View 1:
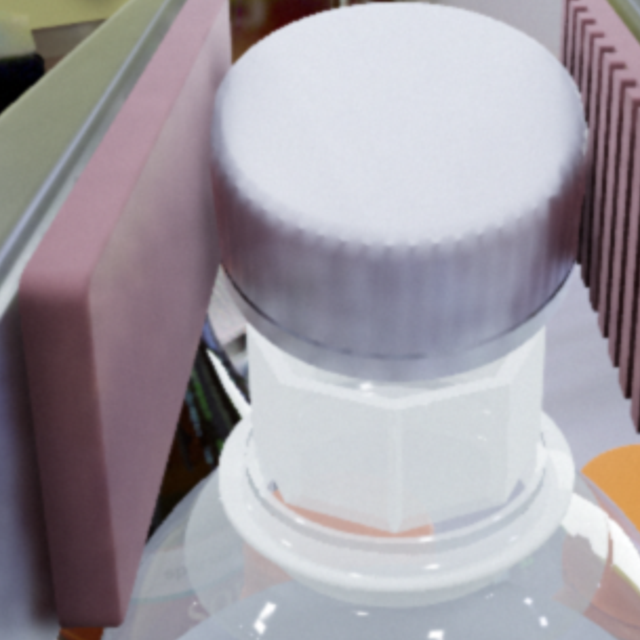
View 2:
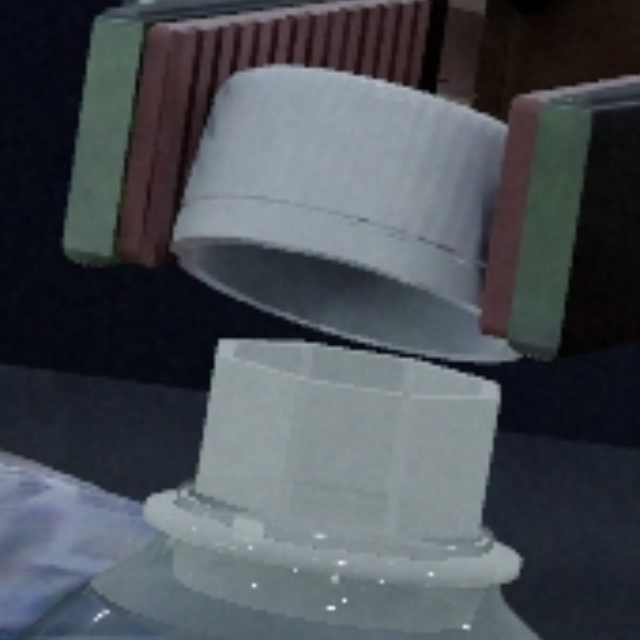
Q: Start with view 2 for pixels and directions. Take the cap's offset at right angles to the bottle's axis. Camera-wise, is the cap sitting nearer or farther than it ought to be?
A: nearer
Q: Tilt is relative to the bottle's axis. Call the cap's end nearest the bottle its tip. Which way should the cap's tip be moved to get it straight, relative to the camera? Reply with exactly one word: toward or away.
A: away
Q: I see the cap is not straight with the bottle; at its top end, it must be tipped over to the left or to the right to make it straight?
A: It must be tipped to the left.
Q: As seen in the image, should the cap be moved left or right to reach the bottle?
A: Right
